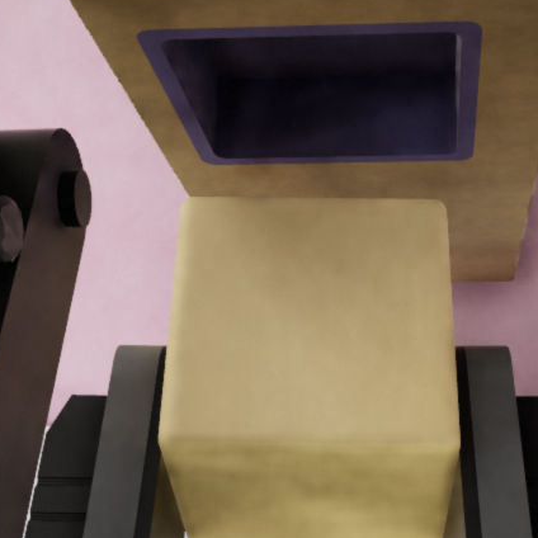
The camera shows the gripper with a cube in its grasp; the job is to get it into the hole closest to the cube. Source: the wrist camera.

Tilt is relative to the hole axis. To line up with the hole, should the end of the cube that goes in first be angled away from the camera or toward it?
toward
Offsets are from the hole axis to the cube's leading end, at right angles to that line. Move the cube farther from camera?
No
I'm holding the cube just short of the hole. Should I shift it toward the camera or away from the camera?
I should shift it toward the camera.
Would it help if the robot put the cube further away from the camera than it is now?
No
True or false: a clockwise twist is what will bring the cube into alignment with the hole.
False
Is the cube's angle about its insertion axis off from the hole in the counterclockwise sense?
No.
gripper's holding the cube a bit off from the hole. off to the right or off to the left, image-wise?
to the left
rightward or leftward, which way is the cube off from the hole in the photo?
leftward
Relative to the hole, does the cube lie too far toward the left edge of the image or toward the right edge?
It lies too far toward the left edge.
